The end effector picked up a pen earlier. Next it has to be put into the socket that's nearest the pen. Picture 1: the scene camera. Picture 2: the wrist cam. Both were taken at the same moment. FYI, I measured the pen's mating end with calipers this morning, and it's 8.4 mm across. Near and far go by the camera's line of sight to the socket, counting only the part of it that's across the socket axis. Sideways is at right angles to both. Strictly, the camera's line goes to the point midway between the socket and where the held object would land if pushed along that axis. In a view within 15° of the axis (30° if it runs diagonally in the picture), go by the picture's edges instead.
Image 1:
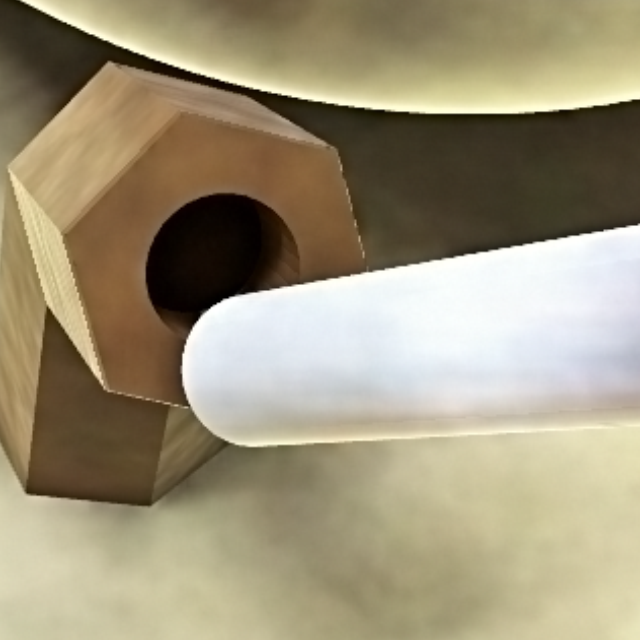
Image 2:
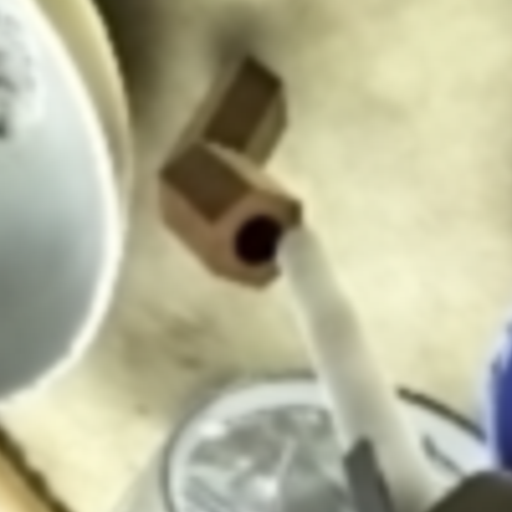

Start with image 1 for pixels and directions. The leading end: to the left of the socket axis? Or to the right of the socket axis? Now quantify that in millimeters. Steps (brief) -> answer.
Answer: Leading end at (247, 370), socket at (223, 271)
Gap along the axis ≈ 8.9 mm
Pushed straight in, it lands at (216, 337)
Its miss has a component of 7.5 px to the left
Scale that way ≈ 16.7 px/mm
Offset = 7.5 / 16.7 = 0.4 mm
Answer: Left, 0.4 mm

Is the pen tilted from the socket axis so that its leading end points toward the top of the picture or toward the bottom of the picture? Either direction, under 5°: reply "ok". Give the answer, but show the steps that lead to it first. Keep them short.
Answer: Leading end at (247, 370)
30 mm back along its center line: (521, 338)
If it were straight, that would be at (385, 518)
The difference has a component of 161.3 px toward the top of the picture
At about 21.57 px/mm, that's 161.3 / 21.57 = 7.5 mm
Its rear end leans asin(7.5 / 30) = 14° that way, so its leading end points toward the bottom of the picture
Answer: Down

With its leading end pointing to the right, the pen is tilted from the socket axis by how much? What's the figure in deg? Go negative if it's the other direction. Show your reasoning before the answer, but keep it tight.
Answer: Leading end at (247, 370)
30 mm back along its center line: (521, 338)
If it were straight, that would be at (385, 518)
The difference has a component of 145.9 px to the right
At about 21.29 px/mm, that's 145.9 / 21.29 = 6.9 mm
Its rear end leans asin(6.9 / 30) = 13° that way, so its leading end points to the left
Answer: -13

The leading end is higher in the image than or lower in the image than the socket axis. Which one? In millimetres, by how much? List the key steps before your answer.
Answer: Leading end at (247, 370), socket at (223, 271)
Gap along the axis ≈ 8.9 mm
Pushed straight in, it lands at (216, 337)
Its miss has a component of 65.7 px toward the bottom of the picture
Scale that way ≈ 16.7 px/mm
Offset = 65.7 / 16.7 = 3.9 mm
Answer: Lower, 3.9 mm
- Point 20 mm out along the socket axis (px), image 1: (300, 343)
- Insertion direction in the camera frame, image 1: [-0.24, -0.16, 0.96]
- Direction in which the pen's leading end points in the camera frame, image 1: [-0.45, 0.10, 0.89]
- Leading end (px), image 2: (301, 251)
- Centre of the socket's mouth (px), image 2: (258, 240)
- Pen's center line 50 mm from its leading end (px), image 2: (341, 351)
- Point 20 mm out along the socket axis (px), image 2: (307, 285)
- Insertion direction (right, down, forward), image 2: [-0.35, -0.45, 0.82]
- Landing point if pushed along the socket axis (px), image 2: (279, 232)

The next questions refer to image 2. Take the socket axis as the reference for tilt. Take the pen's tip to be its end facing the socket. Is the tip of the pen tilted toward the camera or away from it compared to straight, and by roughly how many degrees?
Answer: Away from the camera, 18°
